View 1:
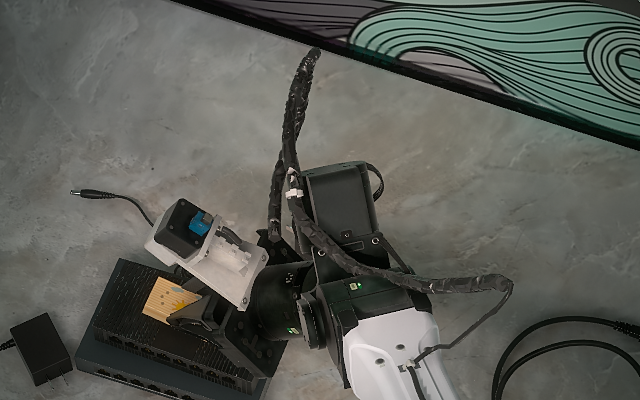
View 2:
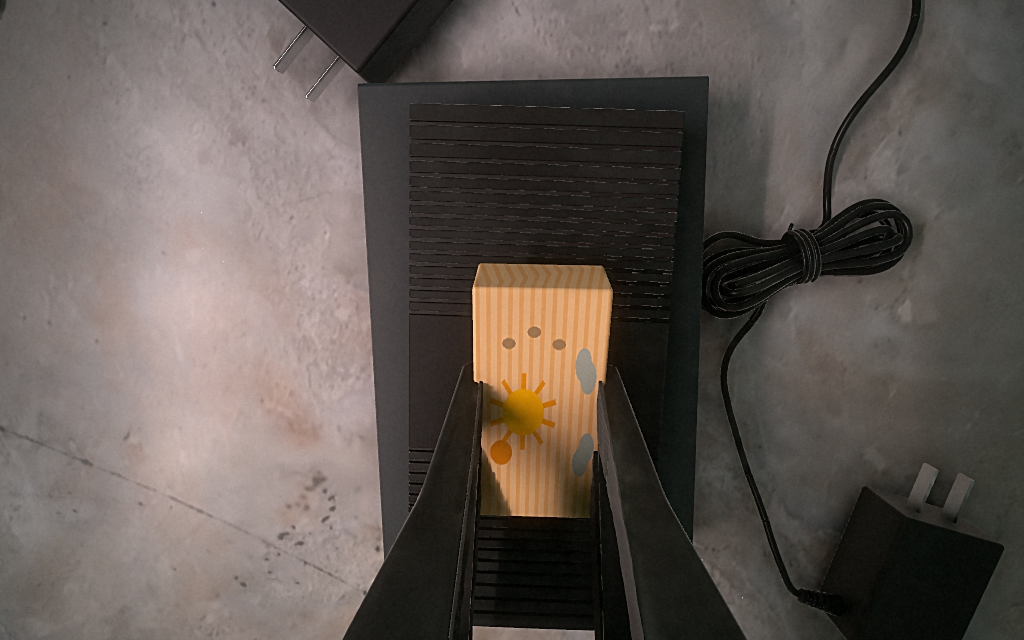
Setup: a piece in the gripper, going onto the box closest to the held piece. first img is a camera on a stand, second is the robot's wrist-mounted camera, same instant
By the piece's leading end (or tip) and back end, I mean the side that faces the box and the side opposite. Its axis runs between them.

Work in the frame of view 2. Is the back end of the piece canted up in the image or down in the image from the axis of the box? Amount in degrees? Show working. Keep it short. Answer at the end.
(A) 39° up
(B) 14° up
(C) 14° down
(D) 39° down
Leading end at (537, 376)
10 mm back along its center line: (537, 397)
If it were straight, that would be at (538, 388)
The difference has a component of 9.9 px down in the image
At about 4.2 px/mm, that's 9.9 / 4.2 = 2.4 mm
Its back end leans asin(2.4 / 10) = 14° that way, so its leading end points up in the image
Answer: C
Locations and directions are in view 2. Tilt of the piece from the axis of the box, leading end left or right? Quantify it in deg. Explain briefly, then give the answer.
Leading end at (537, 376)
10 mm back along its center line: (537, 397)
If it were straight, that would be at (538, 388)
The difference has a component of 0.4 px left
At about 4.35 px/mm, that's 0.4 / 4.35 = 0.1 mm
Its back end leans asin(0.1 / 10) = 1° that way, so its leading end points right
Answer: 1° right
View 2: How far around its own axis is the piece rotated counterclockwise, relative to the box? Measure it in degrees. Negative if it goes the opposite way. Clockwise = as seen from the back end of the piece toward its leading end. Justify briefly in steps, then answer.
Across its leading end, its midline runs from (479, 375) to (595, 378)
Matched to the box, that would run from (479, 374) to (595, 378)
So it's rolled about 1° counterclockwise
Answer: 1
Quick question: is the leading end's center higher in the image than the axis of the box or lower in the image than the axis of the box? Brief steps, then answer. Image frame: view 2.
Leading end at (537, 376), box at (536, 387)
Gap along the axis ≈ 8.1 mm
Pushed straight on, it lands at (536, 368)
Its miss has a component of 18.2 px up in the image
Scale that way ≈ 3.72 px/mm
Offset = 18.2 / 3.72 = 4.9 mm
Answer: higher
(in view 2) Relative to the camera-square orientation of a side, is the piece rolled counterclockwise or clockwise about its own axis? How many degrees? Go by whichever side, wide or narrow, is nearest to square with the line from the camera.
3° clockwise
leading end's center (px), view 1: (181, 313)
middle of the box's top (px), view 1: (187, 319)
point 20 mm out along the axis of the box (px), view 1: (186, 308)
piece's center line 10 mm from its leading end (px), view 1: (183, 308)
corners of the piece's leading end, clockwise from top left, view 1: (155, 284), (220, 313), (207, 342), (141, 312)
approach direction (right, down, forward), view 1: [-0.02, 0.53, 0.85]
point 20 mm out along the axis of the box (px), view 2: (538, 411)
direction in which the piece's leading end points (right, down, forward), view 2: [0.03, -0.39, 0.92]
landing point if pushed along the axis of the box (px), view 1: (181, 317)
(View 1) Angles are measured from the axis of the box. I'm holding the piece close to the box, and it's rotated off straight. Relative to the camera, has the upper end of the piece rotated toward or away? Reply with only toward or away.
toward
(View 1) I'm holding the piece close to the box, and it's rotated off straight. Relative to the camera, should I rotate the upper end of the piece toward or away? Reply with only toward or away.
away
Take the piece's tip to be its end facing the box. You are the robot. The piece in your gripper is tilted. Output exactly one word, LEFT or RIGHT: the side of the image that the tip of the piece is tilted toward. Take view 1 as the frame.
LEFT
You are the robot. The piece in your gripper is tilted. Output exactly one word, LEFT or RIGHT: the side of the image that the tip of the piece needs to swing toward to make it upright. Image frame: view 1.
RIGHT
